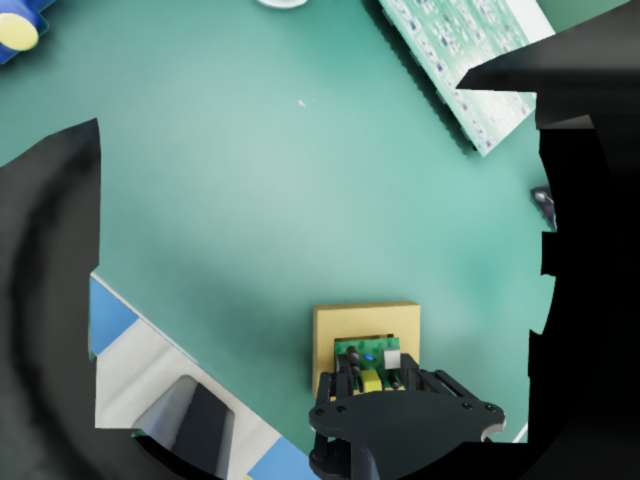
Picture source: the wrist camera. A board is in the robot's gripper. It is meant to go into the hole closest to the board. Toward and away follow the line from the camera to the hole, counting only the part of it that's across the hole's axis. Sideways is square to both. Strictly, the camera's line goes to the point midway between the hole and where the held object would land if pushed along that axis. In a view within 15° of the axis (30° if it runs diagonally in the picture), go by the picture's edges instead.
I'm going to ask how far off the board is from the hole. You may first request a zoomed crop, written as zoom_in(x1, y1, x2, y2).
zoom_in(290, 300, 420, 430)
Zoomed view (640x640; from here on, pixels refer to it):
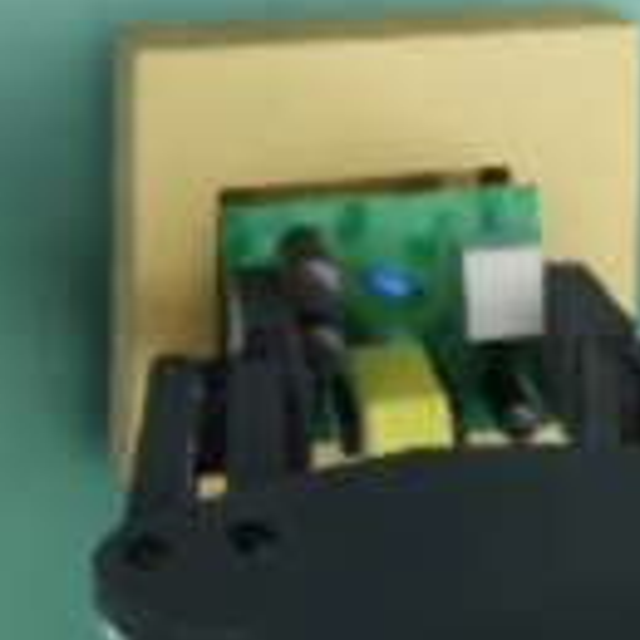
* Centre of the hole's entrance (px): (366, 293)

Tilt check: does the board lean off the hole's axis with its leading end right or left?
Right
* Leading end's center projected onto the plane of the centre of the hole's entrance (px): (365, 290)
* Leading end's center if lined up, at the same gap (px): (386, 317)
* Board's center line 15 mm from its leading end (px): (407, 362)
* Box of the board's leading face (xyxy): [218, 182, 550, 446]
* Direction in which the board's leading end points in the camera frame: [-0.02, 0.02, 1.00]

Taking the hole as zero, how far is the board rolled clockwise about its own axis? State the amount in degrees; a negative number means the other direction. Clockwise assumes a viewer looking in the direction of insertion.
-4

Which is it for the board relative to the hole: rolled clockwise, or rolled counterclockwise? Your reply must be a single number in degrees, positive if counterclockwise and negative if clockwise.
4

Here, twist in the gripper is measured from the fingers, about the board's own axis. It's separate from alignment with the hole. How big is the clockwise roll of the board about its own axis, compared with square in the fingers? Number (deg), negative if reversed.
-3

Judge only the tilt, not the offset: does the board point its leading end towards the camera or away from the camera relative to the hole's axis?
Away

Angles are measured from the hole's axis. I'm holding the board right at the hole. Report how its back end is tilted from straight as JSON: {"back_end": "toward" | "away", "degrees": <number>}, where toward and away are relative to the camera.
{"back_end": "toward", "degrees": 9}
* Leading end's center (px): (385, 313)

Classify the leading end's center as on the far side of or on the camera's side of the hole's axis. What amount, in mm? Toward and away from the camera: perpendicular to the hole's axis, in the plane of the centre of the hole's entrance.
0 mm
